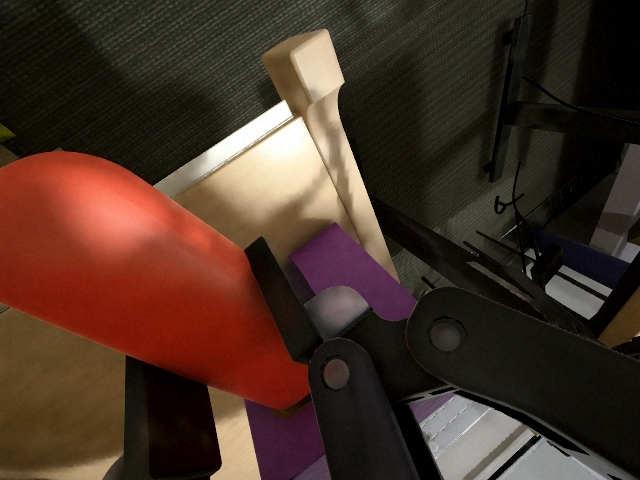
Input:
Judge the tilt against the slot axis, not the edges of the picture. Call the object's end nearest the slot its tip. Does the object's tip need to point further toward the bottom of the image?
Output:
Yes

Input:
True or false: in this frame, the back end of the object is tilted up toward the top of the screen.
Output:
False

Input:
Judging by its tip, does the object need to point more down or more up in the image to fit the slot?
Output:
down

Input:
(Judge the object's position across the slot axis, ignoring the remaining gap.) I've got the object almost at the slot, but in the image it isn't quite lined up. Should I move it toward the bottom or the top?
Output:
top

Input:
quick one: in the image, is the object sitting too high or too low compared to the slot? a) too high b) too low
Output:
b

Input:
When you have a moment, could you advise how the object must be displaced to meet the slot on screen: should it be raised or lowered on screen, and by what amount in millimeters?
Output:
Raised, 1 mm

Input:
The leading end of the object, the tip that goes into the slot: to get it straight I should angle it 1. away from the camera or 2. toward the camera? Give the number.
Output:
1

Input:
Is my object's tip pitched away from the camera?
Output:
No.
